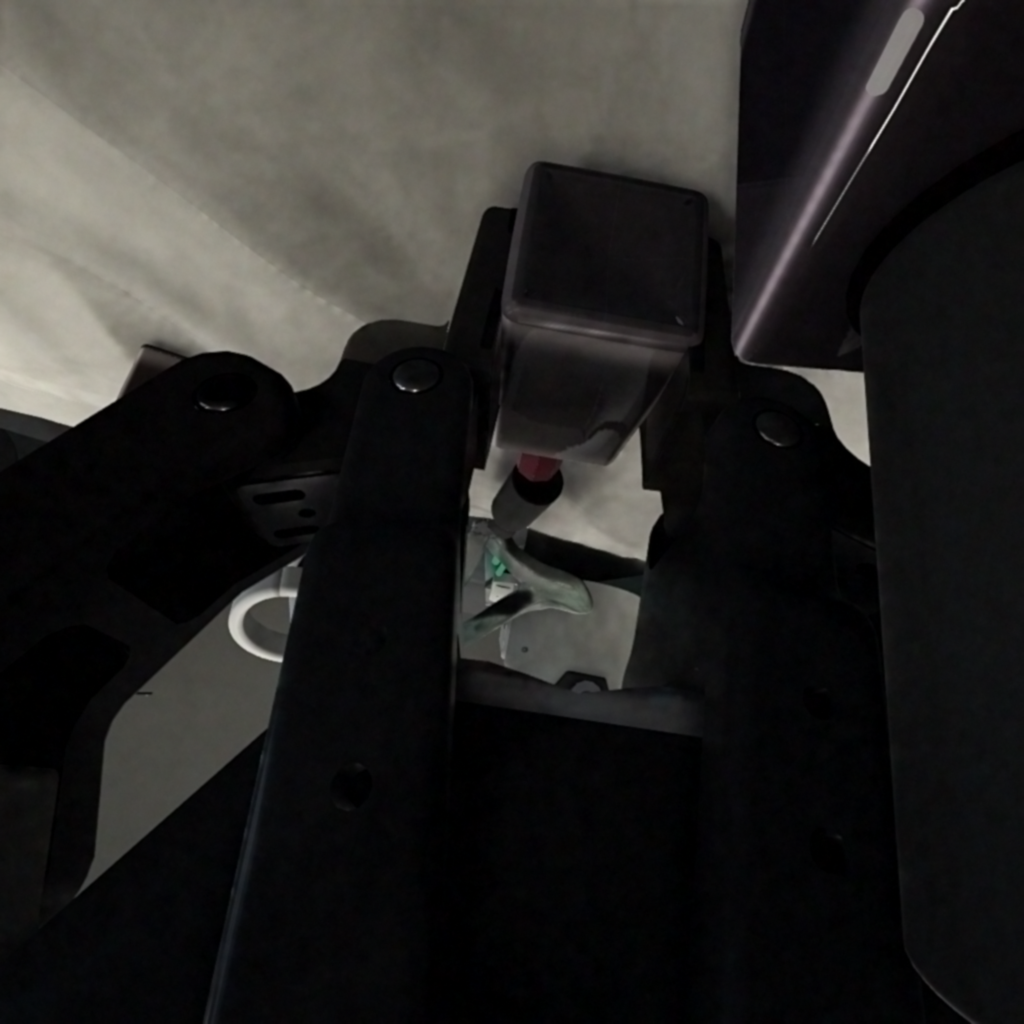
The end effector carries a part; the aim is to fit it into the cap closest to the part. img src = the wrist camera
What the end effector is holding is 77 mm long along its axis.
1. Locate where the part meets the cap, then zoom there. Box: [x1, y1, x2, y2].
[480, 350, 650, 520]
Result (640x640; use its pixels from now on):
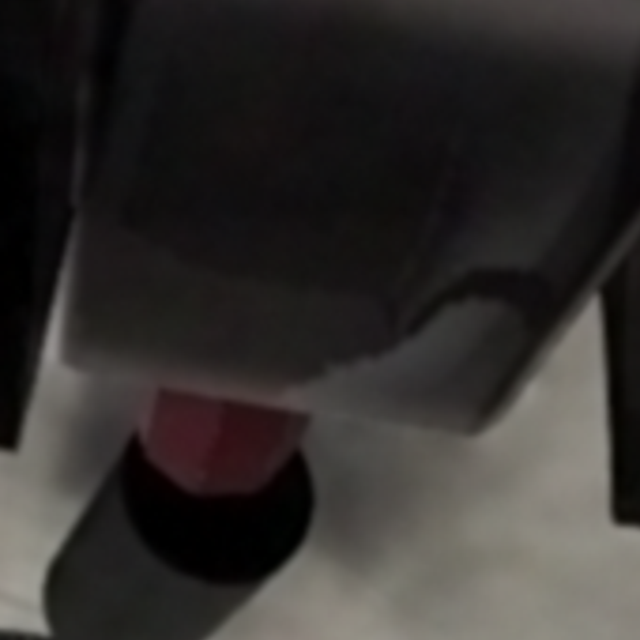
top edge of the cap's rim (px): [217, 407]
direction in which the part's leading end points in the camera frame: [-0.08, 0.28, 0.96]
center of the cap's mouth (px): [219, 487]
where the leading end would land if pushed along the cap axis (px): [173, 477]
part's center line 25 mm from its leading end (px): [270, 269]
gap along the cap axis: 13.0 mm
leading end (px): [217, 419]

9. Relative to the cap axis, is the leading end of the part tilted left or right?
right
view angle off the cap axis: 25.6°
